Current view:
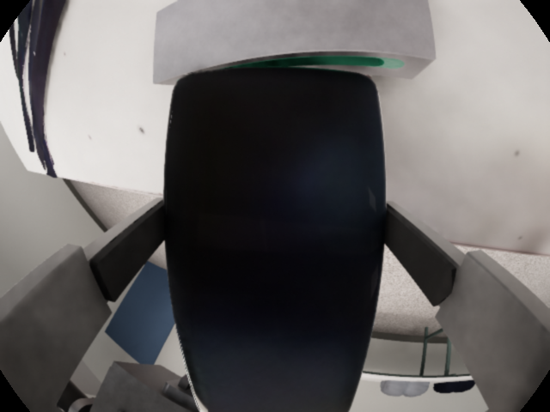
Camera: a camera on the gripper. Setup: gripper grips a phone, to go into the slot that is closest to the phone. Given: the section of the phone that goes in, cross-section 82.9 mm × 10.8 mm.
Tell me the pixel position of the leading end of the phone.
(275, 69)
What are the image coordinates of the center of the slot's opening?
(273, 64)
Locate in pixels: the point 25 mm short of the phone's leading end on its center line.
(275, 126)
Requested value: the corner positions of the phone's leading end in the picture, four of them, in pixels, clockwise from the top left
(182, 71), (368, 71), (361, 81), (189, 80)
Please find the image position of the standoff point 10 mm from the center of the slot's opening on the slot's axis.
(274, 87)
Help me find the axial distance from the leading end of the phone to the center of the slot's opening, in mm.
2.1
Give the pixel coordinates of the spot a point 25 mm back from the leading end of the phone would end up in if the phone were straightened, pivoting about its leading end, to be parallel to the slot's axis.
(276, 129)
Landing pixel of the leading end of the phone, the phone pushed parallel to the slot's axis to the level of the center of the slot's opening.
(275, 64)
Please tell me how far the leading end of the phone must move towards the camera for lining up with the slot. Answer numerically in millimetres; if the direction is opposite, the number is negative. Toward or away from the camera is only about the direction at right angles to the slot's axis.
+0.5
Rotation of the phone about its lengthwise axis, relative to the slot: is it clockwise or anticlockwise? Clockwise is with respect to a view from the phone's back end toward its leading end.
clockwise
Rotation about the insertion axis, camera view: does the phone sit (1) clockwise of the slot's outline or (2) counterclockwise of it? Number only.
1
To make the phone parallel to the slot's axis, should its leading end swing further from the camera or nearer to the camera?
nearer
